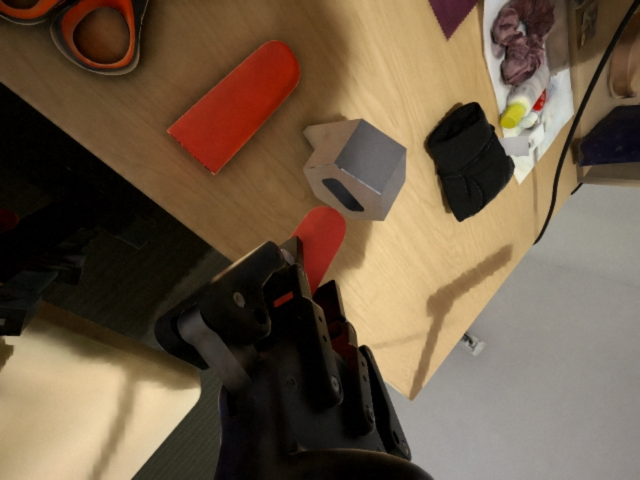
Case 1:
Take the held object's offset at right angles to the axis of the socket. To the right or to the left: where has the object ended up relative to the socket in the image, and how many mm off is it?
To the right, 1.4 mm

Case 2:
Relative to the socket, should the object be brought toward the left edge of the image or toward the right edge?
It should be brought toward the left edge.

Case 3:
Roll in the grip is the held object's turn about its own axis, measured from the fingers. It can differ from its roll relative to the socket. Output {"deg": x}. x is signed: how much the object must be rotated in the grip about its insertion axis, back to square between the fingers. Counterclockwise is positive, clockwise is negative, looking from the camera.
{"deg": 11}

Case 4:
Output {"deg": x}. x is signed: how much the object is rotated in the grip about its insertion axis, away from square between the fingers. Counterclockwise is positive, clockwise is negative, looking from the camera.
{"deg": -11}

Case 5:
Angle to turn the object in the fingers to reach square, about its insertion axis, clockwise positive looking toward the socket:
-11°

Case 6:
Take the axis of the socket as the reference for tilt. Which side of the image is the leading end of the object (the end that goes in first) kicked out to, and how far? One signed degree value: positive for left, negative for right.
-2°

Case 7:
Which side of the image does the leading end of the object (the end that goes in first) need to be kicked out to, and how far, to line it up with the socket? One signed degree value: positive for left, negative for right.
2°

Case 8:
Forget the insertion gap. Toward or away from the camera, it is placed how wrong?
Too far away from the camera

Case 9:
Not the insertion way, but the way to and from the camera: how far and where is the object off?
4.9 mm too far from the camera

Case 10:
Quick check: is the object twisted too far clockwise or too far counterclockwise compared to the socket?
clockwise
